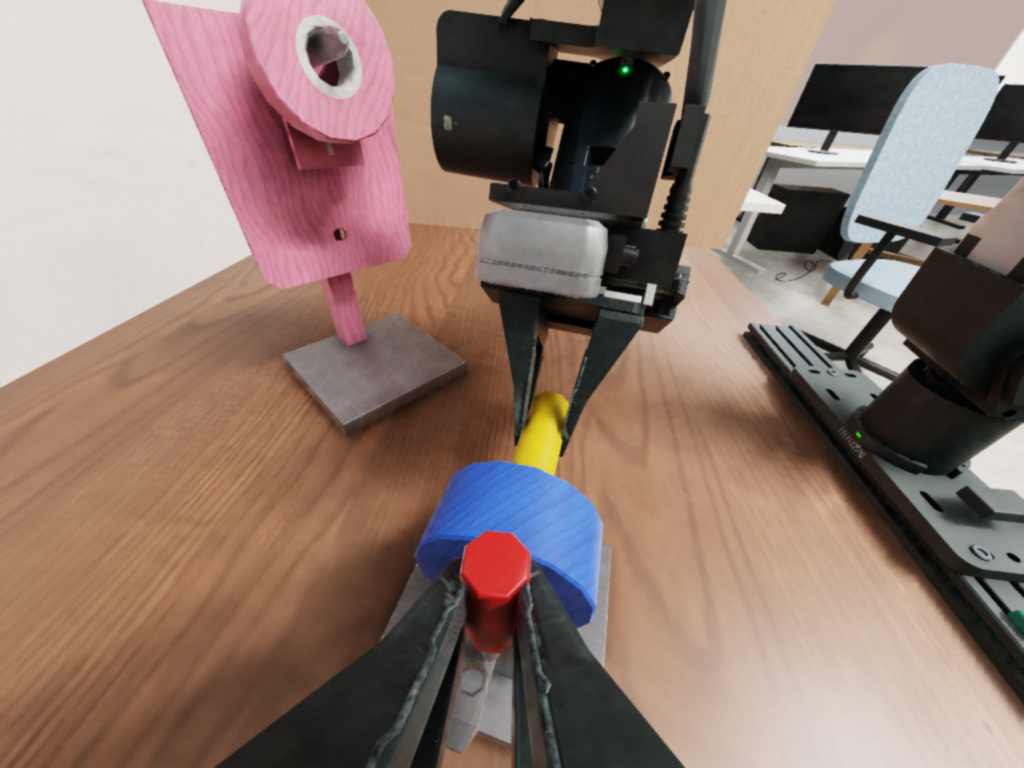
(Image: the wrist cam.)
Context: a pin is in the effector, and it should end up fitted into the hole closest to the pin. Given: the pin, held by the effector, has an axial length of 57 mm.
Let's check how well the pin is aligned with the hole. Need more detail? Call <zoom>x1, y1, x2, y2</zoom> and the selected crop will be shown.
<zoom>430, 600, 540, 710</zoom>
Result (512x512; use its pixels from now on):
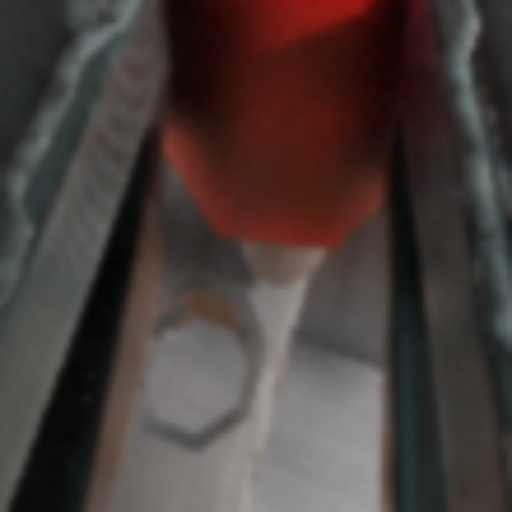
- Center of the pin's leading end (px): (282, 266)
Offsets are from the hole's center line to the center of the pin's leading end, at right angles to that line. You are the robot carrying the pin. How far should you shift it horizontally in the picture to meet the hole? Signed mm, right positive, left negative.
-5.5 mm
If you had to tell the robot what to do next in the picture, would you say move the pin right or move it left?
I'd say move it left.
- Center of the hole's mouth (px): (195, 354)
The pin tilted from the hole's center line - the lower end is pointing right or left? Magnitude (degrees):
0°
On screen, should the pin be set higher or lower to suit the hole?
lower
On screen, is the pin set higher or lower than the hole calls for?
higher
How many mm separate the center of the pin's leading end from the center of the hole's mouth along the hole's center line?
Hard to tell from nearly end-on: roughly 0 to 15 mm. A look from the side would settle it.
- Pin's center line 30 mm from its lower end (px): (293, 70)
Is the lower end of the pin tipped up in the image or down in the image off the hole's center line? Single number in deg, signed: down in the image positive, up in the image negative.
6
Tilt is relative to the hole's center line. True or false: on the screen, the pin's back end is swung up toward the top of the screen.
True
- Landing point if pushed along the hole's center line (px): (281, 279)
